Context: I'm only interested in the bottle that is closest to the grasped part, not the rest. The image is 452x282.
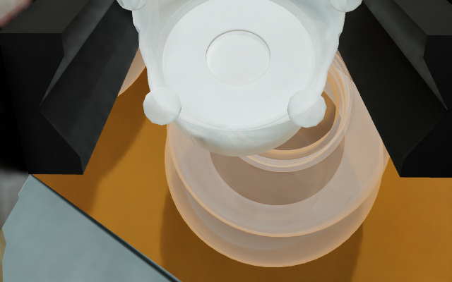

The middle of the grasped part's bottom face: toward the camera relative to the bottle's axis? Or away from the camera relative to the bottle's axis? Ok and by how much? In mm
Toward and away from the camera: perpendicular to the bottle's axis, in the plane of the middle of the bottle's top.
Toward, 1.9 mm
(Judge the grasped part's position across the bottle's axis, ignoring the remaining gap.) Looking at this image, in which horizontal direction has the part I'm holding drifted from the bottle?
To the left.
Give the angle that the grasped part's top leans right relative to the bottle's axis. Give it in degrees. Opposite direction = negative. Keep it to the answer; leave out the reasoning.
0
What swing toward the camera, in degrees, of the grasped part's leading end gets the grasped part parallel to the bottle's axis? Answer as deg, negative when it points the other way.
-10
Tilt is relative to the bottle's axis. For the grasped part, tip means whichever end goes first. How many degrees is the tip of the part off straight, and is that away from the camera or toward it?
10°, toward the camera
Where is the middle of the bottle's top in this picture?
x=283, y=91
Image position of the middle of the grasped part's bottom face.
x=239, y=85
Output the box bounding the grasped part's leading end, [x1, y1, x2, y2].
[164, 22, 314, 156]
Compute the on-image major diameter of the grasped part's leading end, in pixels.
151 px
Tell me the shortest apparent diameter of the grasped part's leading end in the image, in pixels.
134 px
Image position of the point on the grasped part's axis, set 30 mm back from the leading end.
x=236, y=18
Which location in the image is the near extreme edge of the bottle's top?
x=281, y=158
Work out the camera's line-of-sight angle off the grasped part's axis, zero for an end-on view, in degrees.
27°
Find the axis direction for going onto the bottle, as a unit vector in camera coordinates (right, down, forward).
[0.05, 0.20, 0.98]
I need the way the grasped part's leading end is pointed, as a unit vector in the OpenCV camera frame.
[0.04, 0.36, 0.93]
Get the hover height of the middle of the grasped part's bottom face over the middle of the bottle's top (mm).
9.8 mm
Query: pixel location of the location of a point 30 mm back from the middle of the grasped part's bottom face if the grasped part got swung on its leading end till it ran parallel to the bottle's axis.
x=234, y=41
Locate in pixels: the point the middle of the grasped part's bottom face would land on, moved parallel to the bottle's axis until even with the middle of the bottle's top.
x=240, y=96
